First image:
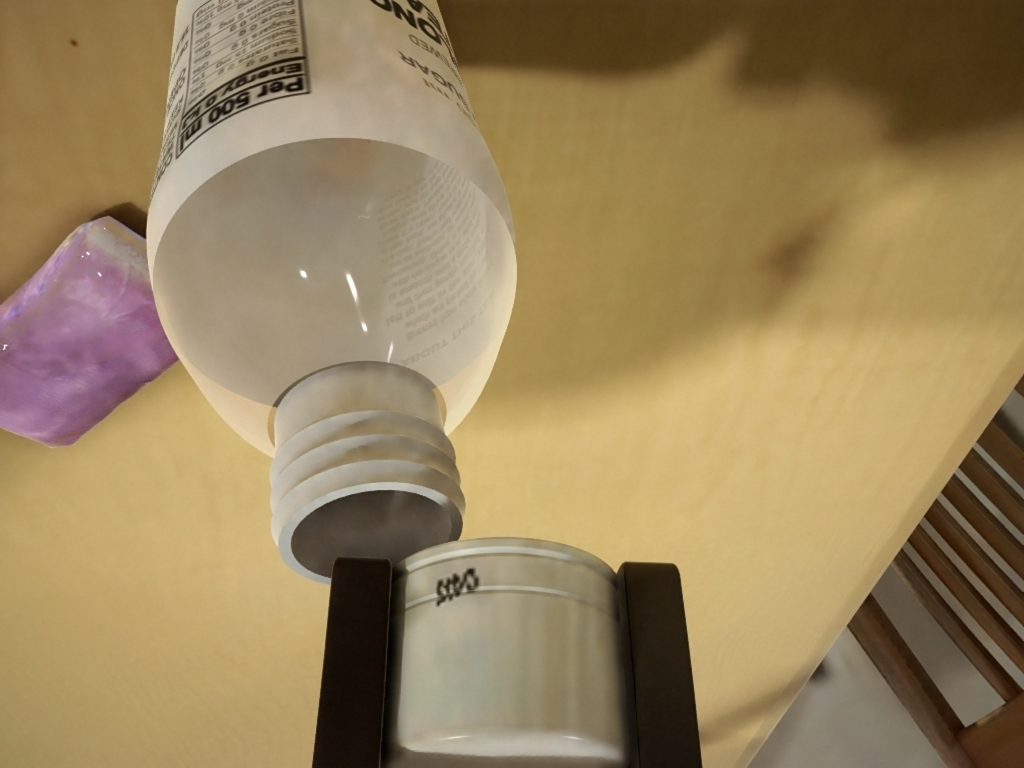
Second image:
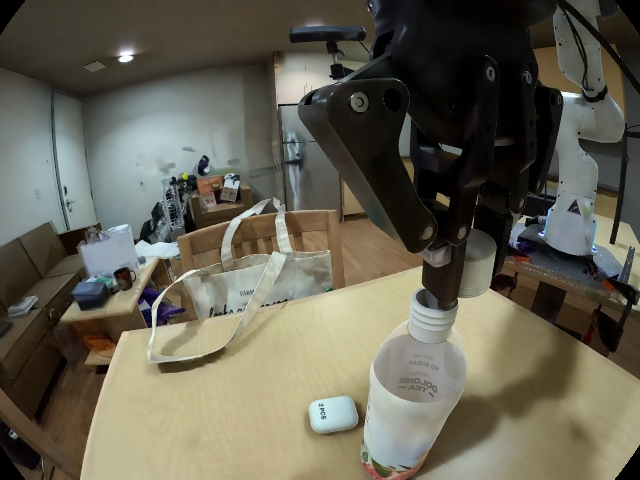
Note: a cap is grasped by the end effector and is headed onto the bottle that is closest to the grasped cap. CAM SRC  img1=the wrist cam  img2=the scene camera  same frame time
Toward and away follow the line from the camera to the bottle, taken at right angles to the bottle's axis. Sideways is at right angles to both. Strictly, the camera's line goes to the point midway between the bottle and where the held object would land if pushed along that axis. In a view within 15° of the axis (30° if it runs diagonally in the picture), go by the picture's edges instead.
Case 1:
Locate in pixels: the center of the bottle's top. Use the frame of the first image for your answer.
[372, 538]

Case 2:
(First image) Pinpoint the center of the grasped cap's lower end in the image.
[501, 590]

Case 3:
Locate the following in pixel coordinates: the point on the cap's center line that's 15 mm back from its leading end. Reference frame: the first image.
[502, 702]

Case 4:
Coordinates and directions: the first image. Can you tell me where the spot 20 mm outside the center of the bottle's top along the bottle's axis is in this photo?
[389, 677]

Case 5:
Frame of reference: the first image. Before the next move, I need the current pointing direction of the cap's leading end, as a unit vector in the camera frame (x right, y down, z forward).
[-0.01, -0.79, 0.61]

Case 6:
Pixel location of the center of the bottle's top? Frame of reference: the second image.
[435, 298]

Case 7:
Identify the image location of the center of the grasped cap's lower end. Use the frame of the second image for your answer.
[462, 278]

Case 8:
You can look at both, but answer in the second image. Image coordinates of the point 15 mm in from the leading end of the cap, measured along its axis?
[465, 255]

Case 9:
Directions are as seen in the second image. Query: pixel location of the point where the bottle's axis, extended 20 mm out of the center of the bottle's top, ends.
[440, 264]

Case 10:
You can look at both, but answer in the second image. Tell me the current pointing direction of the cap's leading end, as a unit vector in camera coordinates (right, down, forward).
[0.20, 0.86, 0.48]

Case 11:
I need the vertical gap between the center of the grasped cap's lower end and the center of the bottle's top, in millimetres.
9.0

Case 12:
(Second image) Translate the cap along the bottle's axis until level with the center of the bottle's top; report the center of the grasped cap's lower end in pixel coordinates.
[460, 292]

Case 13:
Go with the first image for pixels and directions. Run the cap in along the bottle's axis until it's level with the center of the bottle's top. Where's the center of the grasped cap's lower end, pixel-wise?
[489, 534]

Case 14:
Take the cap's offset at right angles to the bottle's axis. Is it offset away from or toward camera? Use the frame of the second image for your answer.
Away

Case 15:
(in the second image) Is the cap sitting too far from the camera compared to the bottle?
Yes

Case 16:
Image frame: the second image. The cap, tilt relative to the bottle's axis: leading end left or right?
Right

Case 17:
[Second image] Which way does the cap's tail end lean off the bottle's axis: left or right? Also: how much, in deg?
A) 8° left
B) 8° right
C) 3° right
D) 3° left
D

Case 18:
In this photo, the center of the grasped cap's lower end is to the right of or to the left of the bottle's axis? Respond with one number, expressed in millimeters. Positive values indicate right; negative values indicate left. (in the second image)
13.0

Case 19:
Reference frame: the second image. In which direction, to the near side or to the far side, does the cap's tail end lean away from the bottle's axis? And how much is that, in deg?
12° to the near side

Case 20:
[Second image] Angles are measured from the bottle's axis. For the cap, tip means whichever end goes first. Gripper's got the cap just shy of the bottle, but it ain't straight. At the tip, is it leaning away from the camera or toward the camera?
Away
